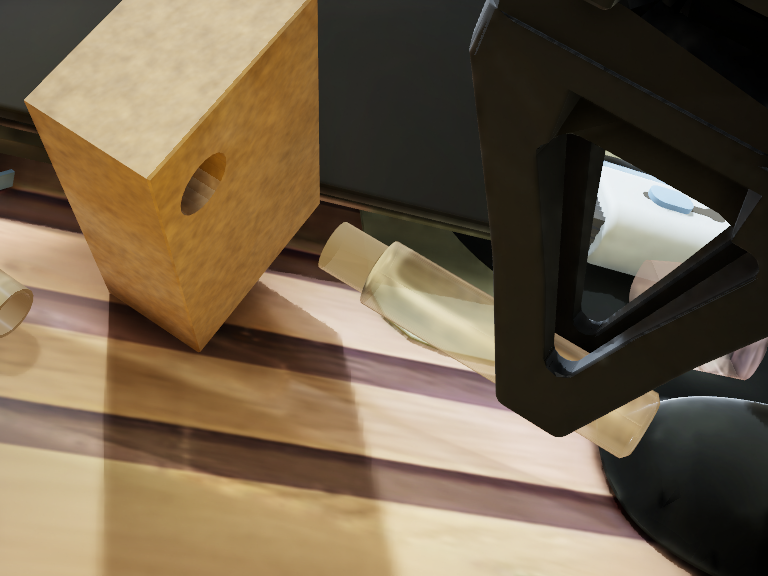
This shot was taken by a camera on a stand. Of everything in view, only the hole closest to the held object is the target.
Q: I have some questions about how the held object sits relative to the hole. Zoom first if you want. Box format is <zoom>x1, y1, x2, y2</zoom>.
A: <zoom>150, 0, 610, 460</zoom>
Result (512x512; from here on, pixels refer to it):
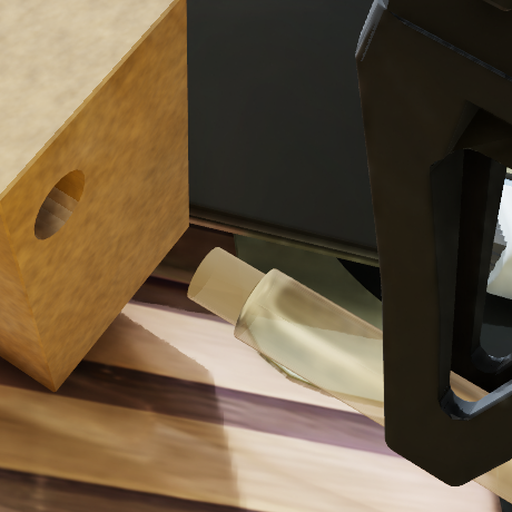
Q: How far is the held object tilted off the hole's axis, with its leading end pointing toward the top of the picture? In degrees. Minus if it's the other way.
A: -1
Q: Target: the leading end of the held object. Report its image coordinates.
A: (204, 272)
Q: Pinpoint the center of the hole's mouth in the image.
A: (59, 205)
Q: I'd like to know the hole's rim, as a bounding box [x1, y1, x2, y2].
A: [34, 169, 84, 239]
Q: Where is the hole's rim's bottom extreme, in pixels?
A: (38, 239)
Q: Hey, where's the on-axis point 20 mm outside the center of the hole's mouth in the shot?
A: (149, 261)
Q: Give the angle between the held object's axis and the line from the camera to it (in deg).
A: 75
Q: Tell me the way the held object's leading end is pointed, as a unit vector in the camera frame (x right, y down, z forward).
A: [-0.84, -0.50, 0.20]
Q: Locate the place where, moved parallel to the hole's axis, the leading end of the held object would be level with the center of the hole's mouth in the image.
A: (69, 187)
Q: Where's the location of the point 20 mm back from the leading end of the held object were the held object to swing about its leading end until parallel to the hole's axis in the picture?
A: (298, 332)
